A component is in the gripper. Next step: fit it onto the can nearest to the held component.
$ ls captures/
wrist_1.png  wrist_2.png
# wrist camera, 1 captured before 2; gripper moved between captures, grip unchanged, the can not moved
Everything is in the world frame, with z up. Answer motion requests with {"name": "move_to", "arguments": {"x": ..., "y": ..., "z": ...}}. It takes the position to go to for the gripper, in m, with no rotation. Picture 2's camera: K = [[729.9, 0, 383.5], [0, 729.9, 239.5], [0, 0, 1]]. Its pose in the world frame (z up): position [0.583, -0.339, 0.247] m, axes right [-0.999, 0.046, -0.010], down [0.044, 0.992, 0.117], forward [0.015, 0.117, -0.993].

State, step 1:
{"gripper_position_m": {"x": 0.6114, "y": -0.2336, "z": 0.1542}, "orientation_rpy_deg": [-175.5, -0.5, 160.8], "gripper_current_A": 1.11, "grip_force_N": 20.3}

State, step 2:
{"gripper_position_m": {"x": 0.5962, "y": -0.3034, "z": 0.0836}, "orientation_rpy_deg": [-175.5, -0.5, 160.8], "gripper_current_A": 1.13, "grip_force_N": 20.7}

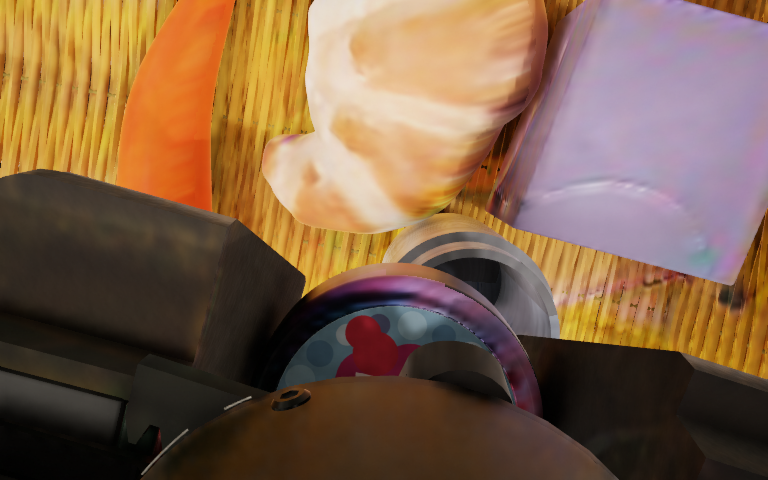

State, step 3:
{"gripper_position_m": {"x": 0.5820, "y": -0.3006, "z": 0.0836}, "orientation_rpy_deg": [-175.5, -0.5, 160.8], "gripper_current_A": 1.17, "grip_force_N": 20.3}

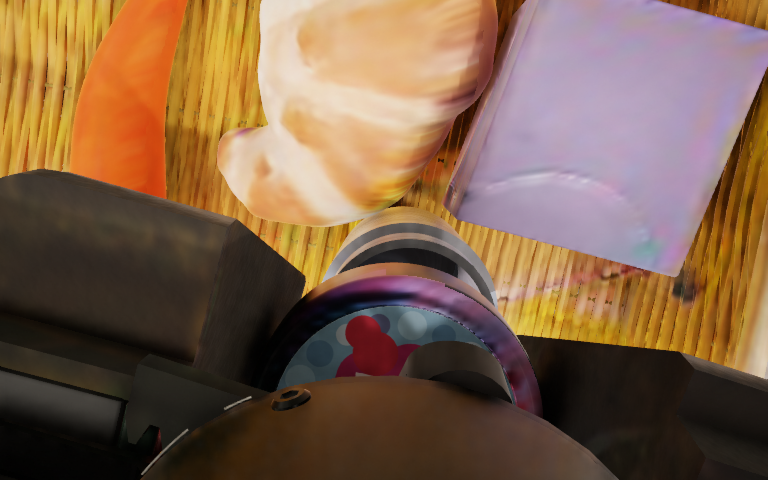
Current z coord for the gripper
0.0836 m
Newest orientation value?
[-175.5, -0.5, 160.8]
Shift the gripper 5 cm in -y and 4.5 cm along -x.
{"name": "move_to", "arguments": {"x": 0.5370, "y": -0.3506, "z": 0.0836}}
